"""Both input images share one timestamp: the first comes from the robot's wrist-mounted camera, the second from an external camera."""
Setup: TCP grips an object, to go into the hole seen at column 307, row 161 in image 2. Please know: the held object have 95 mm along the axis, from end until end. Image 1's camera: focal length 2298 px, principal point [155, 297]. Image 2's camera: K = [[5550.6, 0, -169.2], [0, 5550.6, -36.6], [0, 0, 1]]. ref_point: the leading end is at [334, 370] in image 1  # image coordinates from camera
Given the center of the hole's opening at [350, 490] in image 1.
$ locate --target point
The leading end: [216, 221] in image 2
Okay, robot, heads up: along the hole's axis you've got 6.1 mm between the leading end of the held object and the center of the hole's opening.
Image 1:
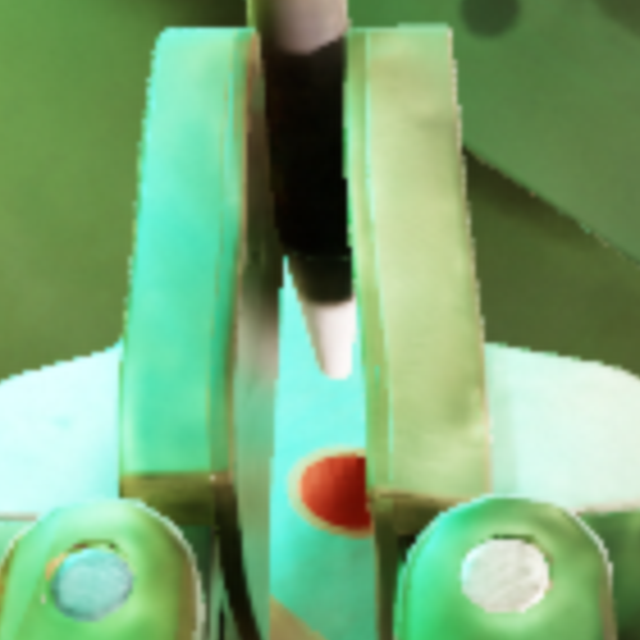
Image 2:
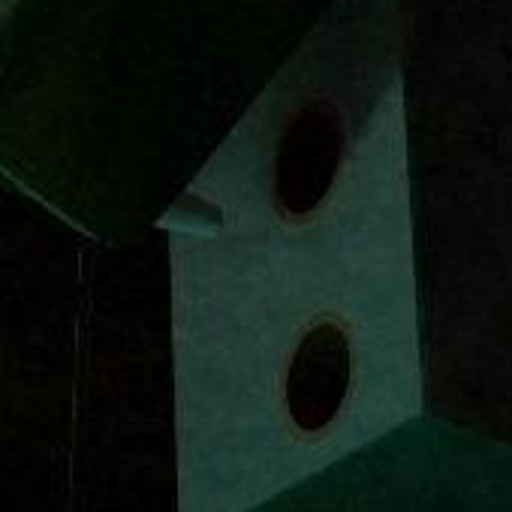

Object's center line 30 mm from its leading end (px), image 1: [300, 39]
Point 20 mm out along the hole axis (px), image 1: [327, 288]
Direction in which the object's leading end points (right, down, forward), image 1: [0.13, 0.77, 0.62]
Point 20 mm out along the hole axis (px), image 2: [108, 79]
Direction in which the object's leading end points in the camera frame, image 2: [0.81, 0.32, 0.49]
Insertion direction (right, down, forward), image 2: [0.80, 0.33, 0.50]
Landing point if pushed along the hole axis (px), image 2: [276, 245]
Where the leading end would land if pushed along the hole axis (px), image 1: [340, 428]
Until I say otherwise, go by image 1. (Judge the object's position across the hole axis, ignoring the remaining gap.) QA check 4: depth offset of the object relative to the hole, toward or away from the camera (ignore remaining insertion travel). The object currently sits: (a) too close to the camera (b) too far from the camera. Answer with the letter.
b
